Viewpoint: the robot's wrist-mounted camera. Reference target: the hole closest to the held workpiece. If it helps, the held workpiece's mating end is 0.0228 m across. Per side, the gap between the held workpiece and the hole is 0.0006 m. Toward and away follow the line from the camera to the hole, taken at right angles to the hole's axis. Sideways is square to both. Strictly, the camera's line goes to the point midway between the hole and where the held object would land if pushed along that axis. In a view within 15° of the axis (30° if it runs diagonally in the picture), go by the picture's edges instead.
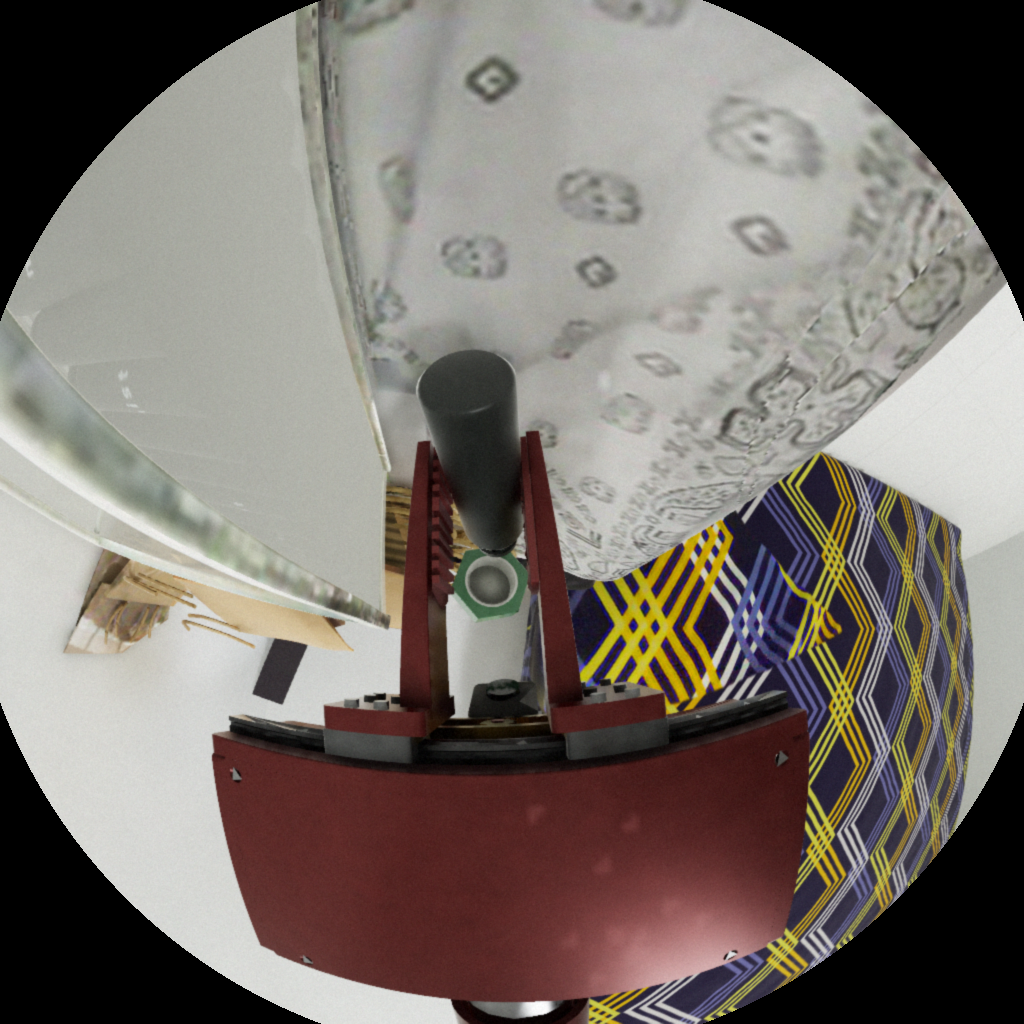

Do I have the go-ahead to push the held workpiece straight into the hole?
No. Tilt the held workpiece's rear end 15° right, pivoting on its leading end. Shift the held workpiece 6.2 mm right and 8.1 mm to the near side. Then guide it straight in.
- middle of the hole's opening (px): (491, 580)
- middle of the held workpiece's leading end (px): (497, 539)
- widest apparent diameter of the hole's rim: 48 px
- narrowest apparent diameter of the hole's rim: 46 px
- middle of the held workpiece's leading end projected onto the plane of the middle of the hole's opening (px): (487, 561)
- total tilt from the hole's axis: 15°
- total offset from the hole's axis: 10.2 mm
